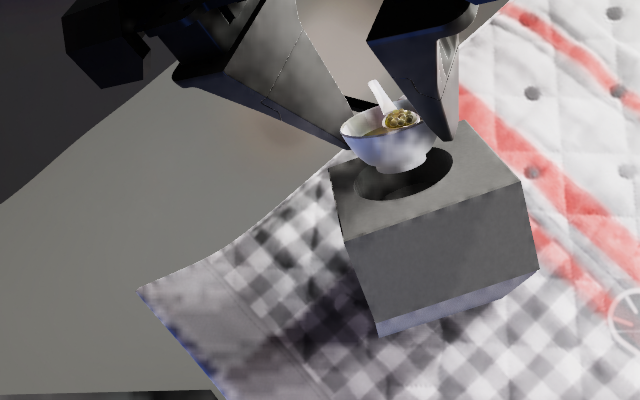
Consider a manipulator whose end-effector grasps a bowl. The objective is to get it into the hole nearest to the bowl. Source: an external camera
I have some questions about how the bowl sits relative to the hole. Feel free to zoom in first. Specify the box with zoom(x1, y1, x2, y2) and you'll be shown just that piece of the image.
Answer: zoom(280, 50, 490, 260)
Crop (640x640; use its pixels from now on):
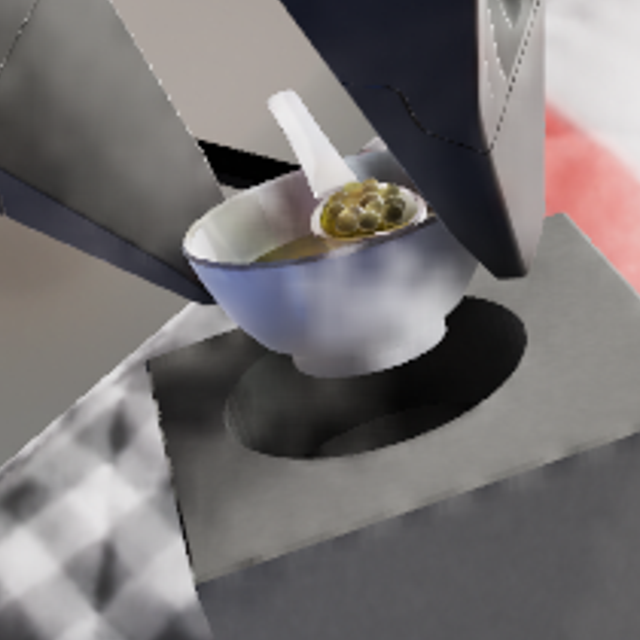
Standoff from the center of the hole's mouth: 3.0 mm
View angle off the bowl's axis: 69 degrees
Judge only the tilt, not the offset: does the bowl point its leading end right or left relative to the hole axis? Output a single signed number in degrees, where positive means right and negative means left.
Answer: -3
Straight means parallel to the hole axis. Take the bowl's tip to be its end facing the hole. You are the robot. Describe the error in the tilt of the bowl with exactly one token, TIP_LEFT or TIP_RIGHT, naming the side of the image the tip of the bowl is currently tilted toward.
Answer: TIP_LEFT
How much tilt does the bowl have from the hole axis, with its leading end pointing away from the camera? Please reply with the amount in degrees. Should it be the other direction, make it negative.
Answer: -5
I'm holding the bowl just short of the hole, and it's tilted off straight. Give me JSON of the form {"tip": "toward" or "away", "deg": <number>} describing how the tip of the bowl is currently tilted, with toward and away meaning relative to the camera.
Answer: {"tip": "toward", "deg": 5}
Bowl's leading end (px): (369,343)
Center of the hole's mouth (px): (372,372)
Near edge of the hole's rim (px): (394,444)
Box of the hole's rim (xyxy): [224, 294, 526, 459]
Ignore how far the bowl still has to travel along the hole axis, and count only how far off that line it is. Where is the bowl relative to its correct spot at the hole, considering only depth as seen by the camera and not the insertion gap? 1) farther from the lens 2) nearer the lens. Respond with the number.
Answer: 1
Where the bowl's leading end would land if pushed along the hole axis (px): (375,363)
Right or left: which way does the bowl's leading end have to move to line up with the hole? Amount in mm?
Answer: 0.8 mm left
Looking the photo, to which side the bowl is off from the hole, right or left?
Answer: Right
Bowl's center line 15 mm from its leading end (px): (343,239)
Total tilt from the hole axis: 6 degrees
